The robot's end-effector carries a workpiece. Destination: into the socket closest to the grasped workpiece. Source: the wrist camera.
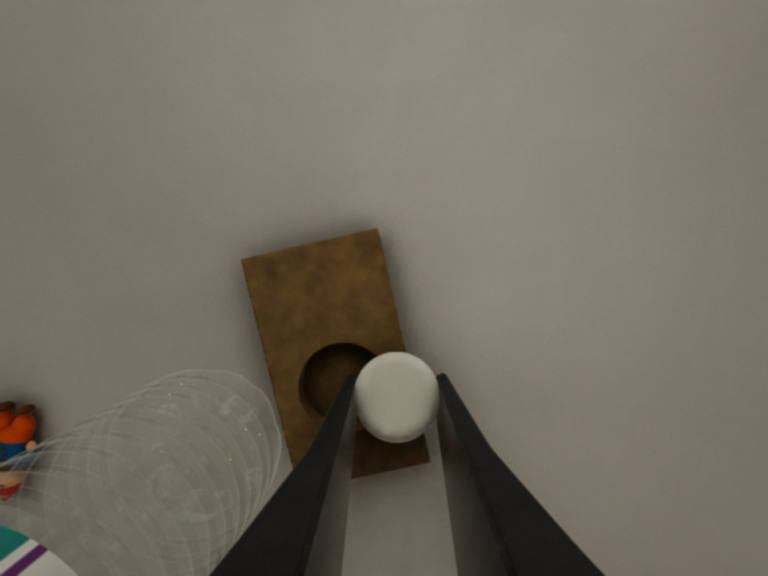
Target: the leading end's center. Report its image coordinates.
(396, 397)

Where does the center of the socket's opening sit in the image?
(343, 388)

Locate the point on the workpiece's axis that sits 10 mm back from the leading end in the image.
(396, 394)

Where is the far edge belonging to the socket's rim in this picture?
(337, 432)

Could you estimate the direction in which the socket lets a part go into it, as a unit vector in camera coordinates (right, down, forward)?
[0.01, -0.06, 1.00]

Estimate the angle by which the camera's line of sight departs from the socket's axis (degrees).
20.3°

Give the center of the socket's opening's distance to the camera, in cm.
13.7 cm

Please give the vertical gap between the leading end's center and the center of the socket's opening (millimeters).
8.7 mm

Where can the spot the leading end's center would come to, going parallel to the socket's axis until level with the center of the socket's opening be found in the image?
(395, 389)

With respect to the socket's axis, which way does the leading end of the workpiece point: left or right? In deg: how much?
right, 4.1°

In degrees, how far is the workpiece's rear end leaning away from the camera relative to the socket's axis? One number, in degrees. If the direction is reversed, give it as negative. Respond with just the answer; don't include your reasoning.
-26.6

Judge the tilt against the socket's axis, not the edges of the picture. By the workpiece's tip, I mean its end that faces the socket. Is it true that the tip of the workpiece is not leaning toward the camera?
Yes
